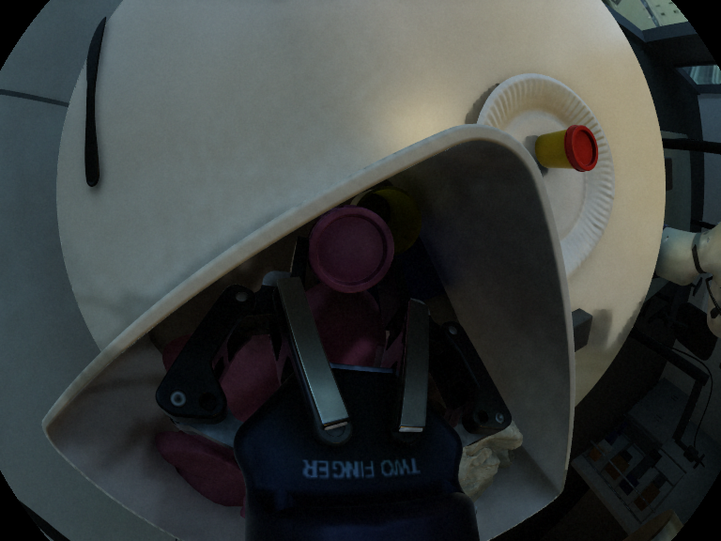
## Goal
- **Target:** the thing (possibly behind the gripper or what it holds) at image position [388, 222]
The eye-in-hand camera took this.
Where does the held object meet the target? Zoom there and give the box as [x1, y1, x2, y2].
[220, 130, 470, 380]
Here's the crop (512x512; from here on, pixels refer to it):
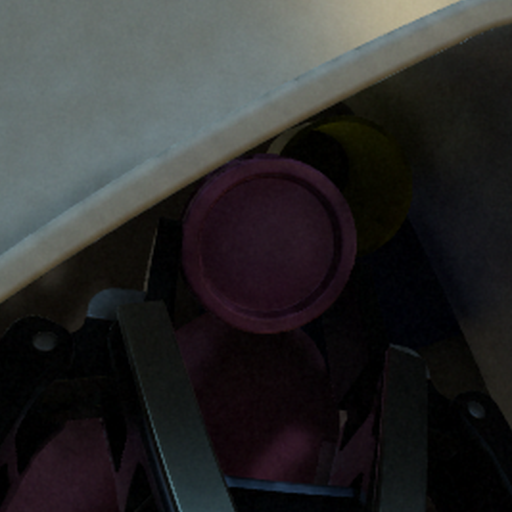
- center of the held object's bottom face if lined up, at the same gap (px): (357, 196)
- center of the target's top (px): (344, 188)
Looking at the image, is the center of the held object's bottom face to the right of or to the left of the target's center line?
left
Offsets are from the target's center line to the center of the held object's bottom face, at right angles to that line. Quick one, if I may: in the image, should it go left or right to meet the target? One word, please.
right
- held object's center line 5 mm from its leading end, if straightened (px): (267, 246)
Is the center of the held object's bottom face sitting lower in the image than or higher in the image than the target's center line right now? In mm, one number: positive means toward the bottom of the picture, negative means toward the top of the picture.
12.5
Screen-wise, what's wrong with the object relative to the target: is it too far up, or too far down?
It's too far down on the screen.
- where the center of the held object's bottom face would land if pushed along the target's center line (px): (258, 231)
